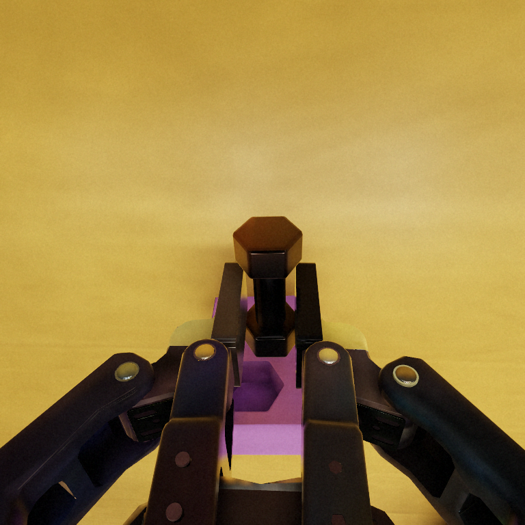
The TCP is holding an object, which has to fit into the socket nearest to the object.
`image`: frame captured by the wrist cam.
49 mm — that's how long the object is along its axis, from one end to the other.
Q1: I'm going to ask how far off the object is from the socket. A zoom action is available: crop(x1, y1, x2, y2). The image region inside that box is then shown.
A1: crop(140, 160, 430, 450)
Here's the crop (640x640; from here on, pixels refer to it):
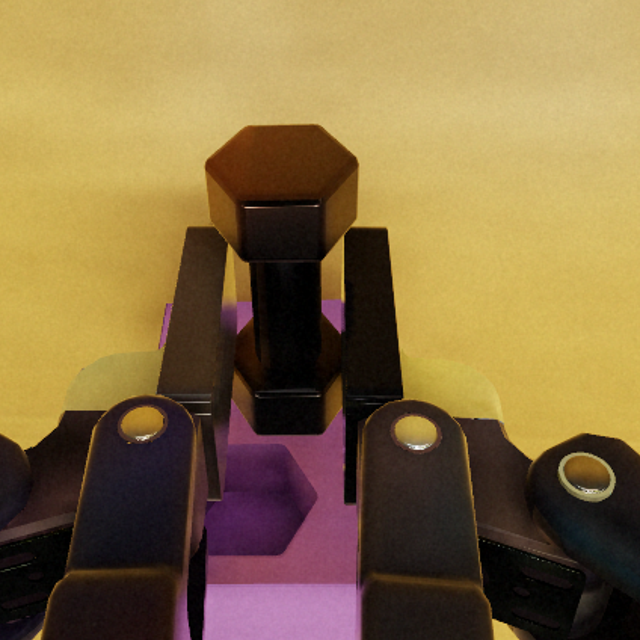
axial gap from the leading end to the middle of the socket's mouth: 28 mm
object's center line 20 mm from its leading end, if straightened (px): (284, 312)
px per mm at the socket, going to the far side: 4.5
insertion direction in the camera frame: [0.06, 0.78, 0.62]
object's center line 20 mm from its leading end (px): (286, 311)

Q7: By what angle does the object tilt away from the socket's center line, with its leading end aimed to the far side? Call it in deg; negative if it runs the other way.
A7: 0.0

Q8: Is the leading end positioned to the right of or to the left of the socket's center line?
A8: right
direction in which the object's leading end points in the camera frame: [0.04, 0.78, 0.62]
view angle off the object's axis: 40.7°
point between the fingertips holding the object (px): (288, 274)
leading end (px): (290, 396)
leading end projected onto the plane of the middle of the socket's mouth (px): (296, 494)
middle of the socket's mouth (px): (246, 496)
